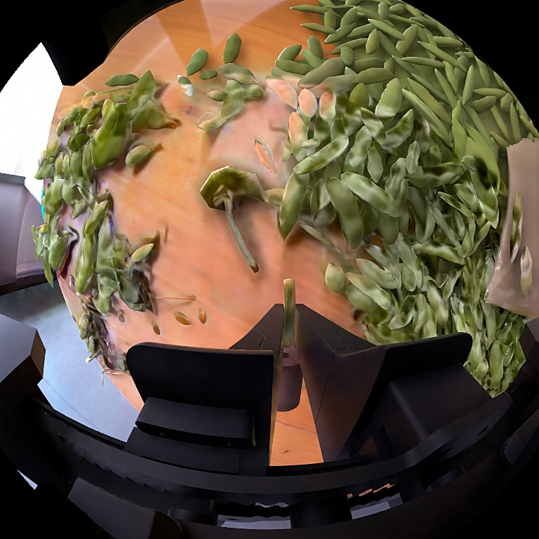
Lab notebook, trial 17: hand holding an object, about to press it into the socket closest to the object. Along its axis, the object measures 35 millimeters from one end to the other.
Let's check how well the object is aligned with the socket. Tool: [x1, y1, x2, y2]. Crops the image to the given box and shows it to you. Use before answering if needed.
[240, 270, 360, 390]
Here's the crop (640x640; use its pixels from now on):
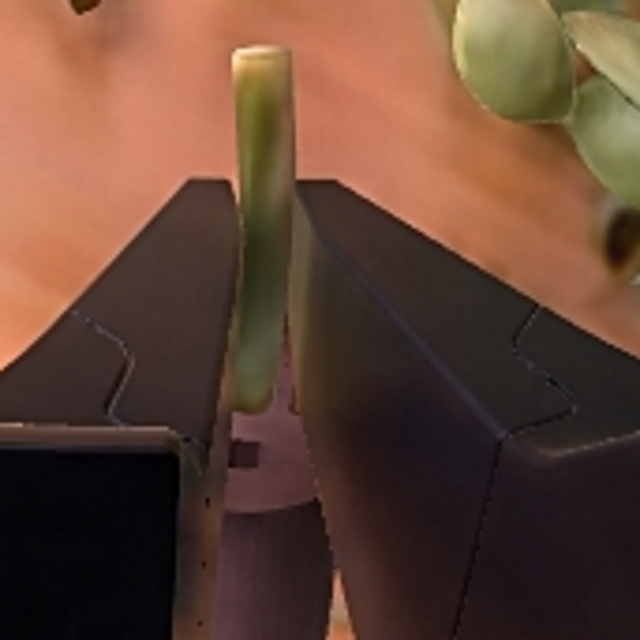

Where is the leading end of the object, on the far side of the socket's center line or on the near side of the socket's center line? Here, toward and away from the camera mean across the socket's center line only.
Near side

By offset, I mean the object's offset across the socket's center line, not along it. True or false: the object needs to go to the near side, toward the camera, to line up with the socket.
False

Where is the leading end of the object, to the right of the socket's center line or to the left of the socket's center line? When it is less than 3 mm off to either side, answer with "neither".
neither

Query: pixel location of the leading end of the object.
(247,403)

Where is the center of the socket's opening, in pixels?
(240,454)

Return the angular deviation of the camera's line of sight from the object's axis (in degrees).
61

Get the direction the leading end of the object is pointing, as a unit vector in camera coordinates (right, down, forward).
[-0.02, 0.99, 0.16]

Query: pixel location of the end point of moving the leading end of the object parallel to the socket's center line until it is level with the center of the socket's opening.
(242,476)

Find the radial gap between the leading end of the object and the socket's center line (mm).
4.5
